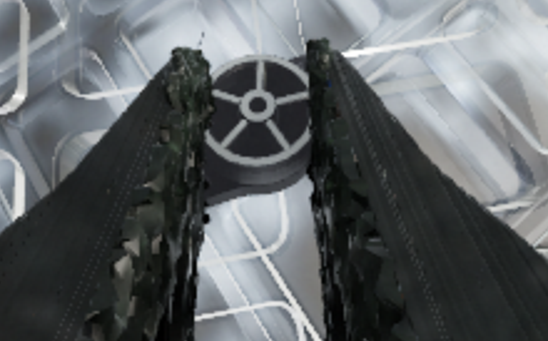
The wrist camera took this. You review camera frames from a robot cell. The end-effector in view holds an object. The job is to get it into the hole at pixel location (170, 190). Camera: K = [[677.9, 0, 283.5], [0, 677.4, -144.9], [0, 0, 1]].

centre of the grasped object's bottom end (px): (259, 130)
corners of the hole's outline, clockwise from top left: (56, 135), (271, 98), (293, 251), (55, 296)
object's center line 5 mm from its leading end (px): (258, 111)
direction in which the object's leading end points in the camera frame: [0.01, 0.79, 0.61]
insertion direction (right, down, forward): [-0.01, 0.51, 0.86]
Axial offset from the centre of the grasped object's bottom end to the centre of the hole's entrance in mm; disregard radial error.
Unclear from nearly end-on: roughly 25 to 40 mm. A side view would settle it.
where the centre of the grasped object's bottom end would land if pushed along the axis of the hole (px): (262, 158)
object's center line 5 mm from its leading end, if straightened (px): (258, 125)
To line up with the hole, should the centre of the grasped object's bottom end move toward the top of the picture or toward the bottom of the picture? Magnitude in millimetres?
down, 5.5 mm
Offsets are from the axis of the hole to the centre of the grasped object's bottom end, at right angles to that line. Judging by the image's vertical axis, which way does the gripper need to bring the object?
Down
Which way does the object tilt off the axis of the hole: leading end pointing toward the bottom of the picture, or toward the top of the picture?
down
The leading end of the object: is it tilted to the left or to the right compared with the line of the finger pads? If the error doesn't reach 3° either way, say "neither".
neither
